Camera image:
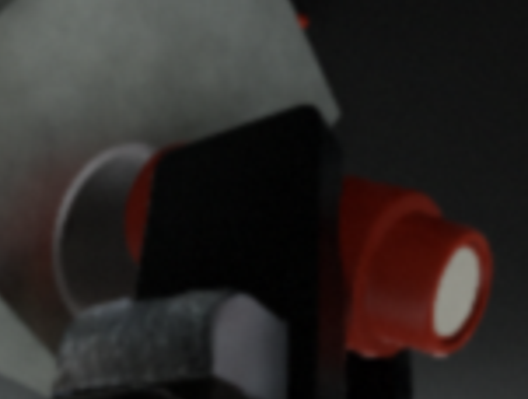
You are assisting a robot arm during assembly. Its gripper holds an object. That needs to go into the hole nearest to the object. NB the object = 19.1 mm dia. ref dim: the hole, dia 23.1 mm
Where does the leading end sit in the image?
(177, 210)
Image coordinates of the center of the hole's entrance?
(129, 240)
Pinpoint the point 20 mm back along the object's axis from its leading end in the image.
(289, 243)
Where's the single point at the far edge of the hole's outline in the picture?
(187, 251)
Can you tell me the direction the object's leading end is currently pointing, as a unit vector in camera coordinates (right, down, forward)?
[-0.71, -0.22, 0.67]
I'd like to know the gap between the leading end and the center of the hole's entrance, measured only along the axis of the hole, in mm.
1.8
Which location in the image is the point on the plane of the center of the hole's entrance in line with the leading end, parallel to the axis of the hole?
(168, 208)
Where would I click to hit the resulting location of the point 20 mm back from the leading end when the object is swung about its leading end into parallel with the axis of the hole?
(295, 233)
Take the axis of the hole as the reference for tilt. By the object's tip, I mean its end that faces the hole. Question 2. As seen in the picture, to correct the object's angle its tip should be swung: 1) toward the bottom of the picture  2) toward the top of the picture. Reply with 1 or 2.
1
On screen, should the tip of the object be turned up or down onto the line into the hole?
down
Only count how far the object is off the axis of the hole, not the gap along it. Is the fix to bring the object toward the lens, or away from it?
Toward the lens, 5.9 mm.
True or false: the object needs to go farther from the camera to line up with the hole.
False
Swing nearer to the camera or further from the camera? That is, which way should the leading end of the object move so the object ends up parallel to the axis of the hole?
Nearer
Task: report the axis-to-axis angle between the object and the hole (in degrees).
4
